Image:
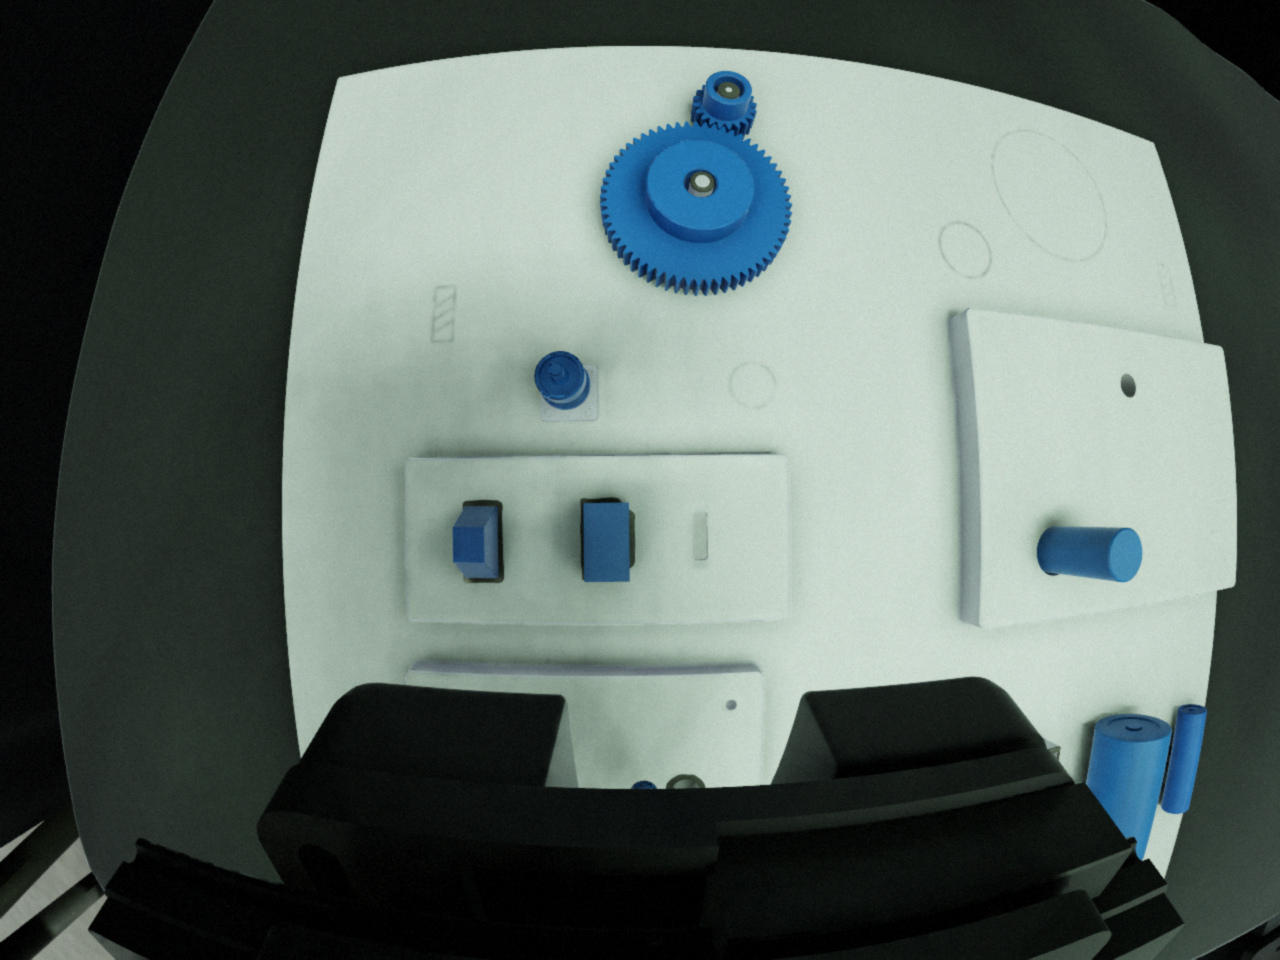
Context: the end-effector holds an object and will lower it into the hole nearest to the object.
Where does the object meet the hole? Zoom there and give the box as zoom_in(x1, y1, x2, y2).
zoom_in(540, 710, 720, 890)
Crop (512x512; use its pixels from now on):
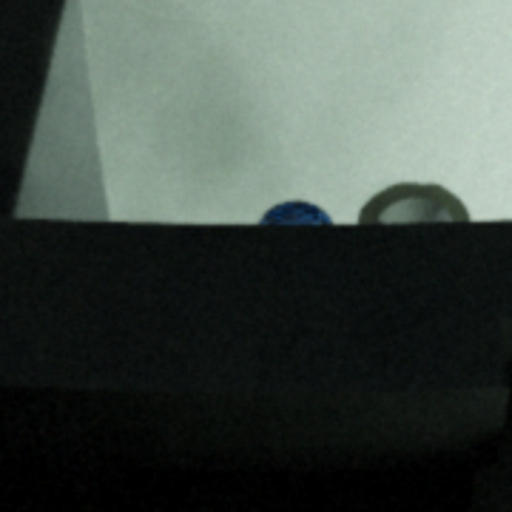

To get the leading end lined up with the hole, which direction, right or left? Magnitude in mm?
right, 12.4 mm

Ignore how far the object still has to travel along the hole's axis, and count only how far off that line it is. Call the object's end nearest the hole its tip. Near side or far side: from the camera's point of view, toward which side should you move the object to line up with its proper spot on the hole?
Far side

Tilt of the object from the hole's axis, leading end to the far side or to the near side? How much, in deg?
far side, 12°

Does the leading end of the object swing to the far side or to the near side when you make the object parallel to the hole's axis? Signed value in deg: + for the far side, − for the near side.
-12

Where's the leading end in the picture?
(295,237)

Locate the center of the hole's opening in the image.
(413,232)

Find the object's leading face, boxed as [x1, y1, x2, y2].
[254, 198, 336, 275]

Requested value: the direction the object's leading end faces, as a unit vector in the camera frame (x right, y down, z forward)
[-0.01, 0.26, 0.97]

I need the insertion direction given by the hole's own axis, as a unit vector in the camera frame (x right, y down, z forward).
[-0.01, 0.05, 1.00]

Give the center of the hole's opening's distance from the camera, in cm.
20.0 cm

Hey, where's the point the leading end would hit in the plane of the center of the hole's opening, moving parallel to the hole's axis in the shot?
(292,183)
